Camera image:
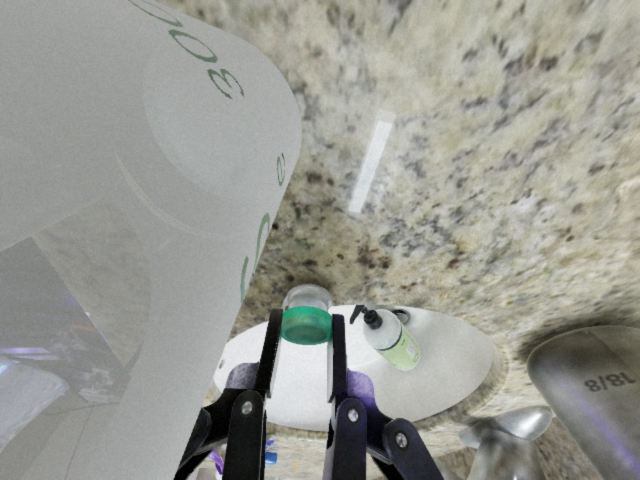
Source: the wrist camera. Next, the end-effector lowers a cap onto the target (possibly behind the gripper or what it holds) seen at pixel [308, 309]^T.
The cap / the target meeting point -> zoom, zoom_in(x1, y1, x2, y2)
zoom_in(260, 250, 360, 350)
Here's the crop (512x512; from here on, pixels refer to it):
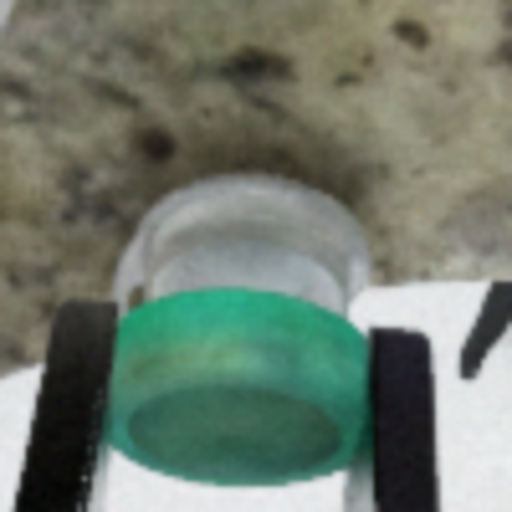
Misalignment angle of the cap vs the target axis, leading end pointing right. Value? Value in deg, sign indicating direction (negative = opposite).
-1
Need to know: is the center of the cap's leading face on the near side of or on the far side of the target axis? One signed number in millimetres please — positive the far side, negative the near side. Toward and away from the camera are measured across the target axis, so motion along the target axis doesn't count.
-7
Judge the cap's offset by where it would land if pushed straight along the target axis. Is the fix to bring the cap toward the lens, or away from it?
Away from the lens, 7 mm.
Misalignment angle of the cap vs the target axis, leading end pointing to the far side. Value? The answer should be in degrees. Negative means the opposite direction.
-7
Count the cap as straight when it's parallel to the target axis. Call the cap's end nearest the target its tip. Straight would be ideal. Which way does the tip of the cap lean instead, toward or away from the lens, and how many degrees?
Toward the lens, 7°
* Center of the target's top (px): (246, 303)
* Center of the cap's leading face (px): (240, 356)
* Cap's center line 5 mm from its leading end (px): (237, 398)
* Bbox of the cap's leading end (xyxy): [108, 286, 374, 415]
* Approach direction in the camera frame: [0.03, -0.59, 0.81]
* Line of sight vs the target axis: 54 degrees
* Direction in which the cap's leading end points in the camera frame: [0.03, -0.68, 0.73]
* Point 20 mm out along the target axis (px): (232, 453)
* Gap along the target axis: 12 mm
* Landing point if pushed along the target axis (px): (249, 267)
